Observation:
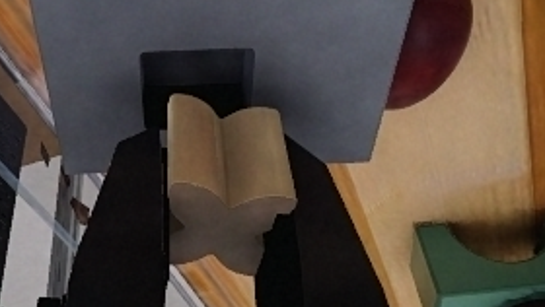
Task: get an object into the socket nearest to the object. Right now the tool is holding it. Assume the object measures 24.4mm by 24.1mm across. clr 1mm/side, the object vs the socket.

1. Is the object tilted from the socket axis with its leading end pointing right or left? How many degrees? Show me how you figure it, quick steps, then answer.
Leading end at [212, 141]
20 mm back along its center line: [218, 211]
If it were straight, that would be at [220, 217]
The difference has a component of 1.7 px left
At about 5.01 px/mm, that's 1.7 / 5.01 = 0.3 mm
Its rear end leans asin(0.3 / 20) = 1° that way, so its leading end points right
Answer: Right, 1 deg
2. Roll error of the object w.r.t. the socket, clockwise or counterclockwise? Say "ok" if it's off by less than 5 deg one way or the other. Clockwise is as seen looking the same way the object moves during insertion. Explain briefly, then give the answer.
Across its leading end, its midline runs from [159, 133] to [264, 149]
Matched to the socket, that would run from [158, 142] to [267, 139]
So it's rolled about 13° clockwise
Answer: Clockwise
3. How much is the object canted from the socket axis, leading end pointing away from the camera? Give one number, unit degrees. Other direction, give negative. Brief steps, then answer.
Leading end at [212, 141]
20 mm back along its center line: [218, 211]
If it were straight, that would be at [220, 217]
The difference has a component of 6.1 px towards the camera
At about 2.88 px/mm, that's 6.1 / 2.88 = 2.1 mm
Its rear end leans asin(2.1 / 20) = 6° that way, so its leading end points away from the camera
Answer: 6
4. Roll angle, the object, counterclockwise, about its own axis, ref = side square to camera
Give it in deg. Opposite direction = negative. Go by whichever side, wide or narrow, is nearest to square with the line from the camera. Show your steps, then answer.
Across its leading end, its midline runs from [159, 133] to [264, 149]
Square to the camera, that would run from [158, 145] to [267, 137]
So it's rolled about 17° clockwise
Answer: -17
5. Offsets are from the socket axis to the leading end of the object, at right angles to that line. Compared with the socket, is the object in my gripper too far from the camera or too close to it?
It's too far from the camera.
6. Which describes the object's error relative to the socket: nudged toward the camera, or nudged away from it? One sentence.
It's nudged away from the camera.
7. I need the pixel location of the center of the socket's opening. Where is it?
[197, 91]
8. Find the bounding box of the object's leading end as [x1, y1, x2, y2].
[149, 91, 281, 185]
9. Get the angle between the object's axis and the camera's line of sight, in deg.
44 deg
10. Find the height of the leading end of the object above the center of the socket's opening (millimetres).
13.6 mm
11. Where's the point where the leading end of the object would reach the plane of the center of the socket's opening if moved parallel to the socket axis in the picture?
[208, 97]
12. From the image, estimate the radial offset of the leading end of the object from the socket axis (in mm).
3.5 mm
